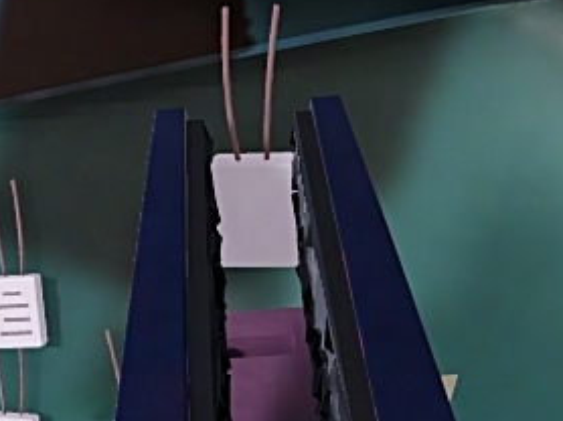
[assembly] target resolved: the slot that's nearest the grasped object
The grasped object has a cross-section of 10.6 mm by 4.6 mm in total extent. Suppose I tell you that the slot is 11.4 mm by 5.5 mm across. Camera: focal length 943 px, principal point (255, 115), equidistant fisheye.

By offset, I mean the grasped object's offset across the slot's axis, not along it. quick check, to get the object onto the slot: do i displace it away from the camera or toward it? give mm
away from the camera, 5 mm
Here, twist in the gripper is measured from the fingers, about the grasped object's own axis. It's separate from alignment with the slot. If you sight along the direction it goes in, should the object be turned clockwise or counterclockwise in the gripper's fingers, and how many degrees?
Counterclockwise, 10 degrees
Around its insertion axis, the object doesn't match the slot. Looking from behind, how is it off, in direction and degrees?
Clockwise by 6°
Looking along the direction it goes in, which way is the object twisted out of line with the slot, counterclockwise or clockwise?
It's twisted 6° clockwise out of line.
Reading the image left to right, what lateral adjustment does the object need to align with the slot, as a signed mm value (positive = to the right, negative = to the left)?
-2 mm
